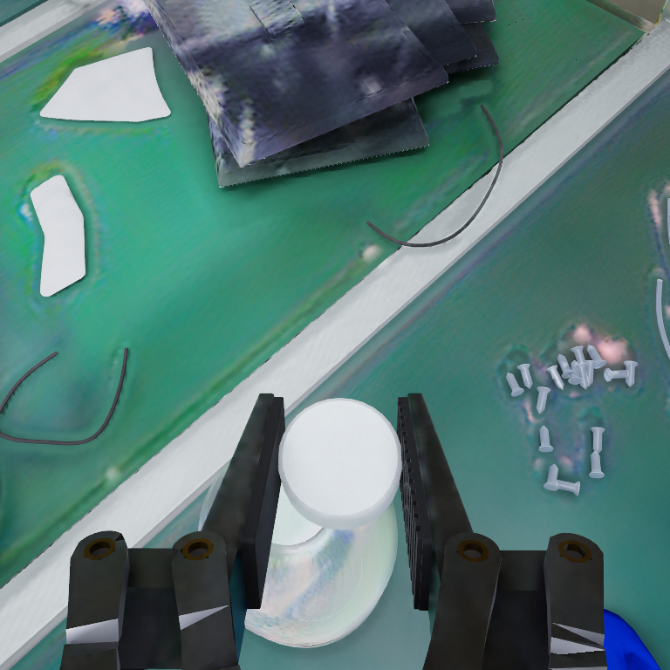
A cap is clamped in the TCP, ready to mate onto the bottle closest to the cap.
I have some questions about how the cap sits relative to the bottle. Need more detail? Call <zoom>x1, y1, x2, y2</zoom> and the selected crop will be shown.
<zoom>170, 280, 520, 630</zoom>
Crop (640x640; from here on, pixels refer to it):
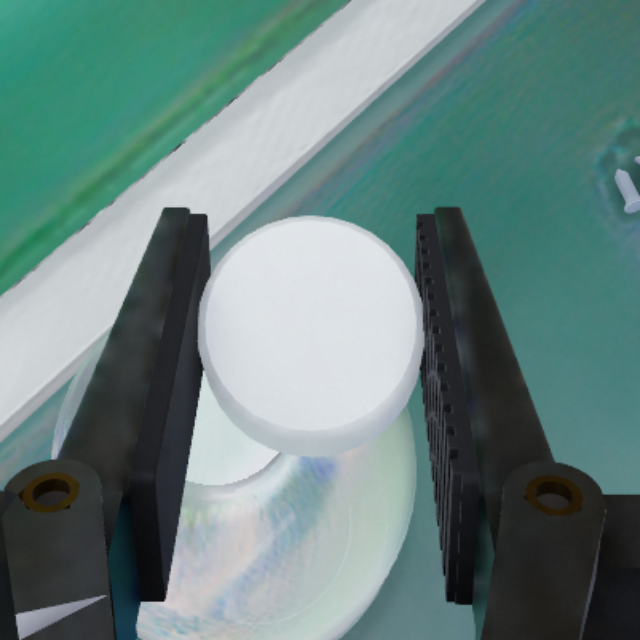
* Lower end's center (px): (312, 345)
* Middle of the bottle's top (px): (216, 401)
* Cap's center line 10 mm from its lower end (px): (311, 332)
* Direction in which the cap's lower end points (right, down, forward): [0.02, 0.41, 0.91]
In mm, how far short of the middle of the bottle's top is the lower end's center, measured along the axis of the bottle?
Hard to tell when looking along the axis: about 17 to 40 mm. A side view would help.
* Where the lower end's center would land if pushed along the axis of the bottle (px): (317, 383)
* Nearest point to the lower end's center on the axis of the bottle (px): (198, 365)
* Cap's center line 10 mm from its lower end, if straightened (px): (310, 329)
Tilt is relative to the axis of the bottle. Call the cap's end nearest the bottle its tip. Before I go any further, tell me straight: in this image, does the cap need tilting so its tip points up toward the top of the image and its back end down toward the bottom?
No
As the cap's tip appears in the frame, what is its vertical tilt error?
Tip tilted up
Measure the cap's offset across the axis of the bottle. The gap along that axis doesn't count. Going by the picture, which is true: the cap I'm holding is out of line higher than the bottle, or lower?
higher
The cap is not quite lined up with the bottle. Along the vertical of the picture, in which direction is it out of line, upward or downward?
Upward
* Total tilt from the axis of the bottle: 3°
